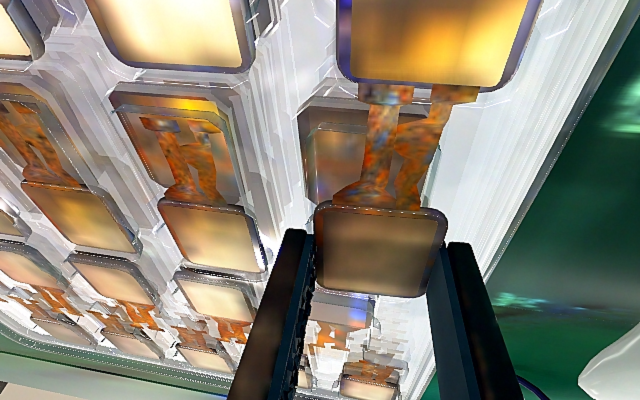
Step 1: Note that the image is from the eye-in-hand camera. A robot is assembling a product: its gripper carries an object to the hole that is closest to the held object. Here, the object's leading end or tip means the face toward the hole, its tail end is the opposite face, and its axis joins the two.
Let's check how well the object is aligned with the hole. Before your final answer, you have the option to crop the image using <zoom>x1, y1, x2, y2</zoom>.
<zoom>250, 40, 580, 370</zoom>
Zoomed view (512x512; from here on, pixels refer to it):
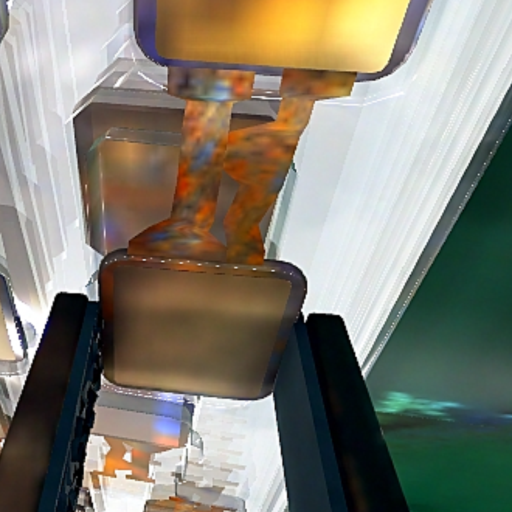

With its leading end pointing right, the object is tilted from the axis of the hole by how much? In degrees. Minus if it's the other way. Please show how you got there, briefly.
Leading end at (193, 326)
10 mm back along its center line: (191, 372)
If it were straight, that would be at (188, 374)
The difference has a component of 3.3 px right
At about 5.87 px/mm, that's 3.3 / 5.87 = 0.6 mm
Its tail end leans asin(0.6 / 10) = 3° that way, so its leading end points left
=> -3

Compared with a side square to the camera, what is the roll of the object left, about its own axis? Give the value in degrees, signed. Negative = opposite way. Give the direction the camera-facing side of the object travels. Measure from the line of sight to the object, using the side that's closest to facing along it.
-4

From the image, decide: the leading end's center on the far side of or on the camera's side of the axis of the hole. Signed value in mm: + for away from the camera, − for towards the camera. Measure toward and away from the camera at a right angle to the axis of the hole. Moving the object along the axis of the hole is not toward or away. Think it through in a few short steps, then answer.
Leading end at (193, 326), hole at (176, 303)
Gap along the axis ≈ 5.0 mm
Pushed straight in, it lands at (195, 304)
Its miss has a component of 1.3 px towards the camera
Scale that way ≈ 3.12 px/mm
Offset = 1.3 / 3.12 = 0.4 mm
=> -0.4

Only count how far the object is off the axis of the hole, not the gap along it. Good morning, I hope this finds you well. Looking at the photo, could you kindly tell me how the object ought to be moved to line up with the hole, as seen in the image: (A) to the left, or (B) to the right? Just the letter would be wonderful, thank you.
A
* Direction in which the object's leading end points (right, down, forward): [0.13, -0.69, 0.71]
